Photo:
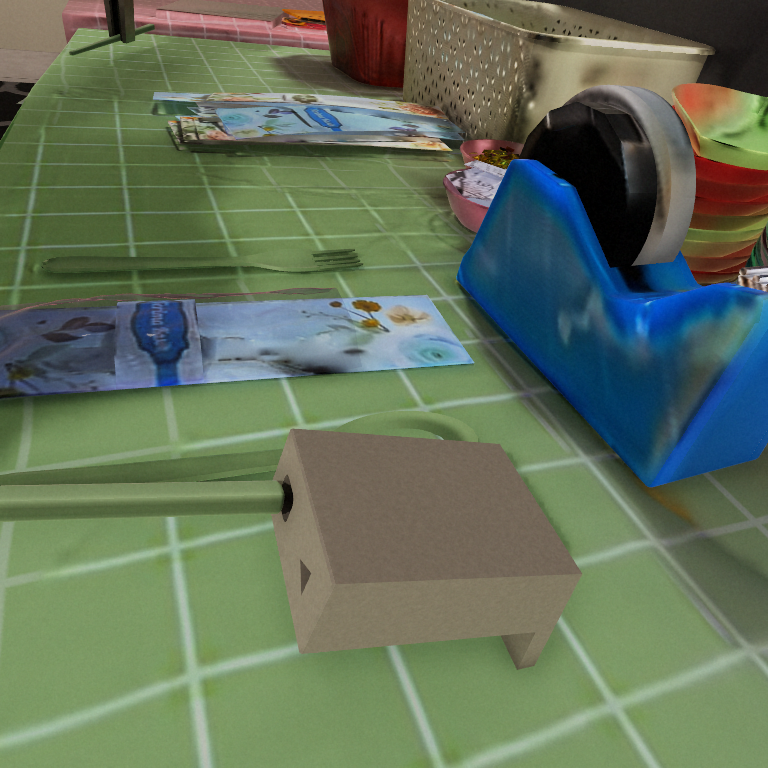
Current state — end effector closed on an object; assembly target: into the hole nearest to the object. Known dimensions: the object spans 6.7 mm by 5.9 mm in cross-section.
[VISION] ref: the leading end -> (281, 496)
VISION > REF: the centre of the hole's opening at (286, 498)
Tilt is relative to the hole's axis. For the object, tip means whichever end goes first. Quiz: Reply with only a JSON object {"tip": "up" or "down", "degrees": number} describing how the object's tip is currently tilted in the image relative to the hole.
{"tip": "up", "degrees": 3}
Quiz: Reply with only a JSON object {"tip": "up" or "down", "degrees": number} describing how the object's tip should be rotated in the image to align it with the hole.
{"tip": "down", "degrees": 3}
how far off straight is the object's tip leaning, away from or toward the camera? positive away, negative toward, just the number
-2°
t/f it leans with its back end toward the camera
false
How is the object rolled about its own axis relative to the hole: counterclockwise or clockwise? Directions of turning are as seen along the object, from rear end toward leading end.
Counterclockwise
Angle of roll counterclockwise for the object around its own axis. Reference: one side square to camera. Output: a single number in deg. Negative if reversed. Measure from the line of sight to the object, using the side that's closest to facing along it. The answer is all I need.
-34
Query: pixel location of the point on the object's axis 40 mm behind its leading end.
(87, 501)
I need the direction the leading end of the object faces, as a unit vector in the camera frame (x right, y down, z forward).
[0.91, 0.05, 0.41]
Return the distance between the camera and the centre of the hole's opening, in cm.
14.6 cm
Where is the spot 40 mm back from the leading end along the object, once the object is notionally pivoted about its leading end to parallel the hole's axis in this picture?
(88, 492)
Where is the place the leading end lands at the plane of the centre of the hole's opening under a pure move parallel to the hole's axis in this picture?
(286, 496)
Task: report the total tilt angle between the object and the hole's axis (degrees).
4 deg
